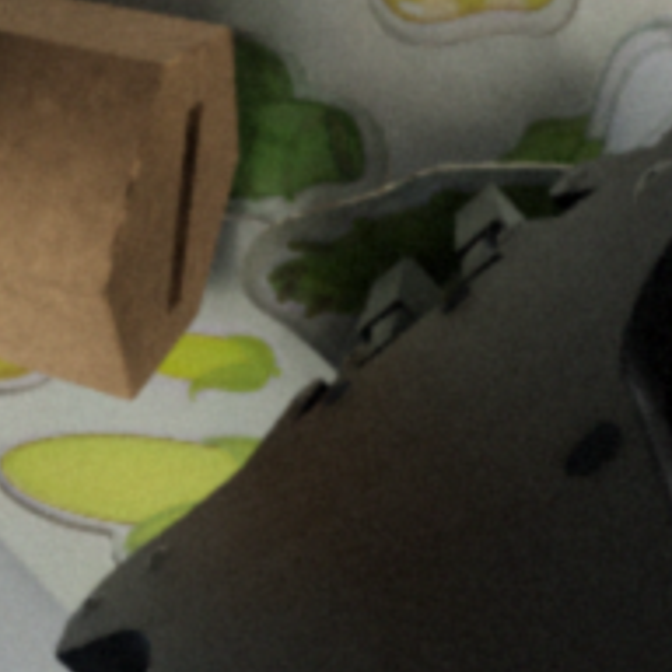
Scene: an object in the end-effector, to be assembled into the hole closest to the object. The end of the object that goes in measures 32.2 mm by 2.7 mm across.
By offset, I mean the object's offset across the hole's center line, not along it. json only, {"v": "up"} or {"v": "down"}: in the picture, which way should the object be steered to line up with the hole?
{"v": "up"}
